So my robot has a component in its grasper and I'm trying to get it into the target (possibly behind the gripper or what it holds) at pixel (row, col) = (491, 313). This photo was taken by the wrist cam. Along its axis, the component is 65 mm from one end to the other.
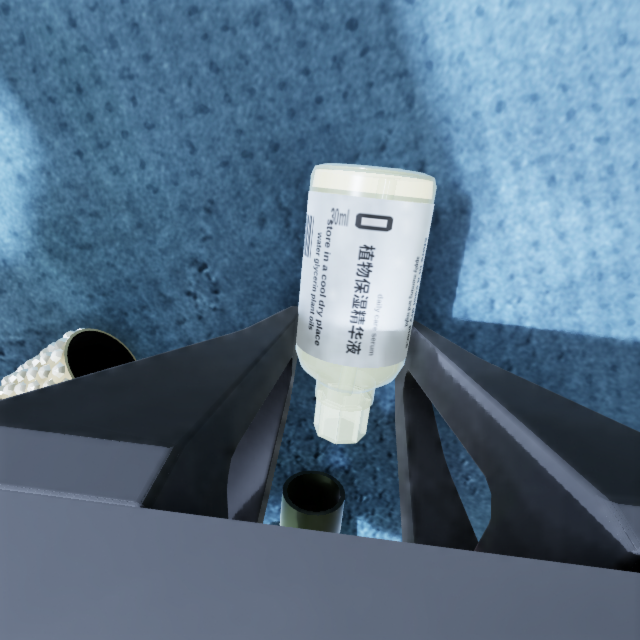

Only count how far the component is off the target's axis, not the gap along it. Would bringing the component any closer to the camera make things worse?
Yes

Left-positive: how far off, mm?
-5 mm

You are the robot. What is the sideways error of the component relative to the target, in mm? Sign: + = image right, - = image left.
+5 mm

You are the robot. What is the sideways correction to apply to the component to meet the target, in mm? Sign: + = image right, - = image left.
-5 mm
